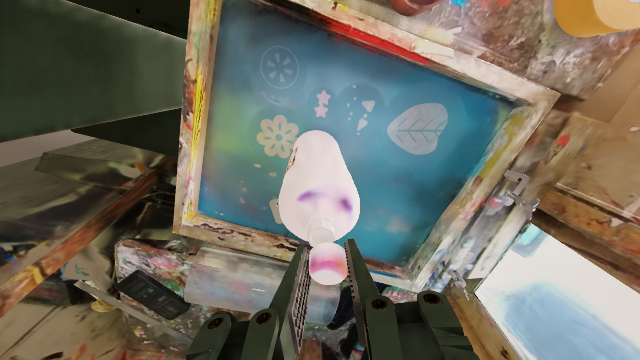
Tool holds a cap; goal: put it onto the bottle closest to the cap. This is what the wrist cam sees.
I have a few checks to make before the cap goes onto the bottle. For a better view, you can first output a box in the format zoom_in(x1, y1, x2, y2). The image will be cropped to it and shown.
zoom_in(300, 200, 400, 300)
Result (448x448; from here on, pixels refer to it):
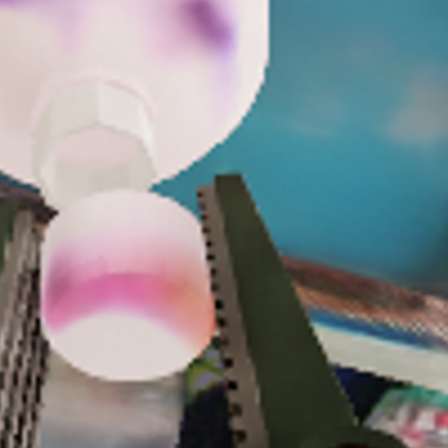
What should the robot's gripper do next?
Shift the cap 0.45 cm left and 0.47 cm closer to the camera. Then slide it straight on.
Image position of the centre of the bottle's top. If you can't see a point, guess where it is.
(94, 173)
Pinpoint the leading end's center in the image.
(124, 251)
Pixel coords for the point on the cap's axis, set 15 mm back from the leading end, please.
(129, 324)
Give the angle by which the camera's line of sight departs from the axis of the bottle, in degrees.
39.3°
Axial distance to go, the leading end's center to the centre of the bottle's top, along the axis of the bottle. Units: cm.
1.45 cm
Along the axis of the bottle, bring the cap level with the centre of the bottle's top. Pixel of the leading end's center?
(120, 192)
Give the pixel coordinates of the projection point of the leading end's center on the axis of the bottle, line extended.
(96, 230)
